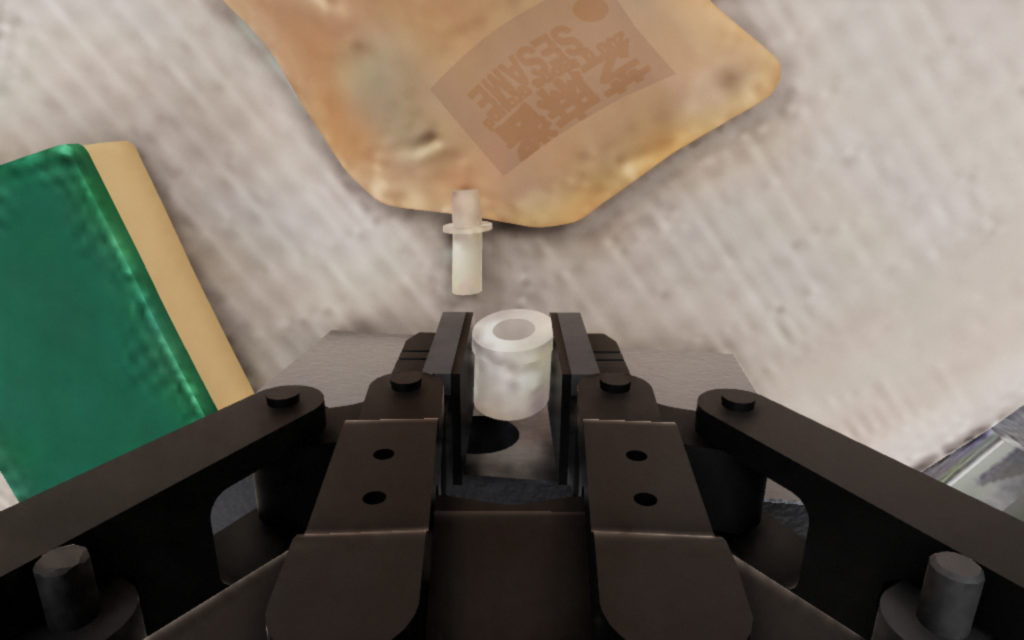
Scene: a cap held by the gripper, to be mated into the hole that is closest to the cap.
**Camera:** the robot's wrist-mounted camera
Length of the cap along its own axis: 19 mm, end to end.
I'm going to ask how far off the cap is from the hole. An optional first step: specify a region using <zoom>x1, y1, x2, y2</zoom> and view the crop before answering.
<zoom>420, 270, 690, 540</zoom>
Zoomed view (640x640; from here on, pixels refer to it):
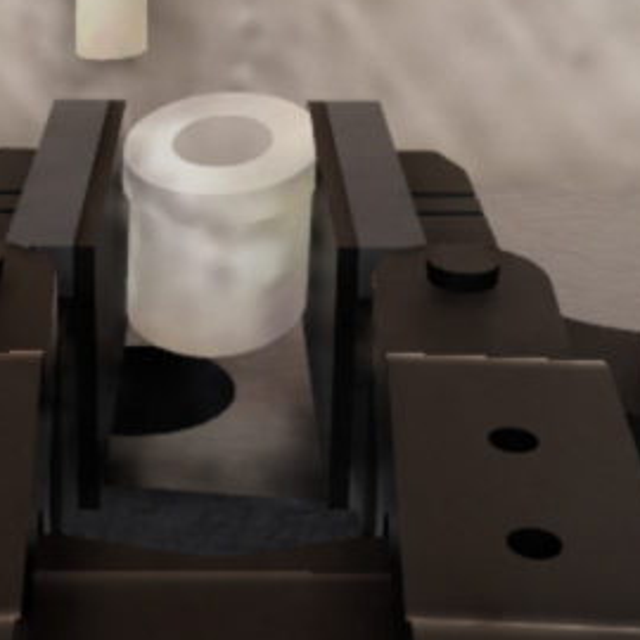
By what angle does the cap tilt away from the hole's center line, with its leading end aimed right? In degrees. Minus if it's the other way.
-1
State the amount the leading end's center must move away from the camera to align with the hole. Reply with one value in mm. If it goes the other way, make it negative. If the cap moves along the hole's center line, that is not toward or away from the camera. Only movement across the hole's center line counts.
-2.9
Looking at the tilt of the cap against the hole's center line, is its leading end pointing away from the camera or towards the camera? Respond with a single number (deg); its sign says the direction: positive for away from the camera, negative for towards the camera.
+11
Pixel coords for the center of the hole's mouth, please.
(135,388)
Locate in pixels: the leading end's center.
(212,314)
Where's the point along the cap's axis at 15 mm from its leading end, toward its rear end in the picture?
(219,172)
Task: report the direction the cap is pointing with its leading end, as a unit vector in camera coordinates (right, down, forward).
[-0.04, 0.89, 0.46]
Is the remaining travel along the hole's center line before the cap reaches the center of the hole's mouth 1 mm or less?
no
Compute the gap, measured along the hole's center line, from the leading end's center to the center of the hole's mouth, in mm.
6.2 mm
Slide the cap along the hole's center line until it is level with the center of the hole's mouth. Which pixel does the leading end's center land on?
(210,375)
